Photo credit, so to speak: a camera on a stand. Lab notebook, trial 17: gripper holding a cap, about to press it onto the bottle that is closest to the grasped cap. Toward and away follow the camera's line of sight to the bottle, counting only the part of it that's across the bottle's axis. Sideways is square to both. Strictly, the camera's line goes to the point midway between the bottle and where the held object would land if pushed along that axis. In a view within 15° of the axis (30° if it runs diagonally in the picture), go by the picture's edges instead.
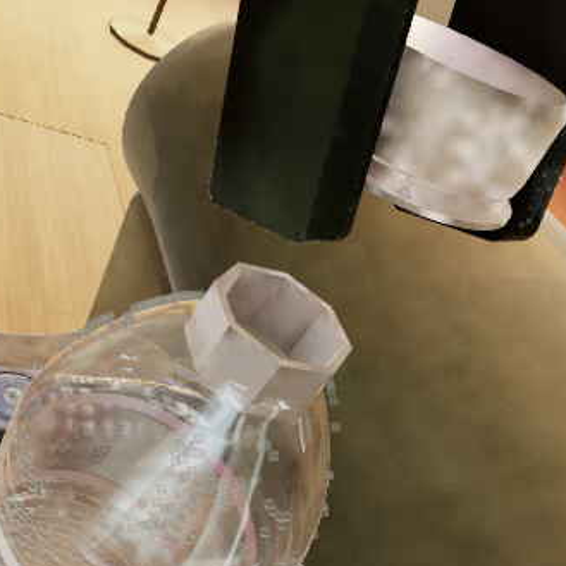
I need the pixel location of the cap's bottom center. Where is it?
x=398, y=165

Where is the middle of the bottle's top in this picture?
x=283, y=315

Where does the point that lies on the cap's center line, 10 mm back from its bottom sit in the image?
x=446, y=88

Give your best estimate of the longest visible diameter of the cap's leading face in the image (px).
238 px

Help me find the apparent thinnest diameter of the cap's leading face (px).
70 px

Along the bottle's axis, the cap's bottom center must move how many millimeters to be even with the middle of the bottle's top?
27 mm

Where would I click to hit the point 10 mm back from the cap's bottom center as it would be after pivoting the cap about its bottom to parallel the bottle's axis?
x=453, y=93

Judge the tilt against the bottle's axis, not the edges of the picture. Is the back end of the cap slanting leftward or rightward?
It slants leftward.

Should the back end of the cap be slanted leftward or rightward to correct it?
It should be slanted rightward.
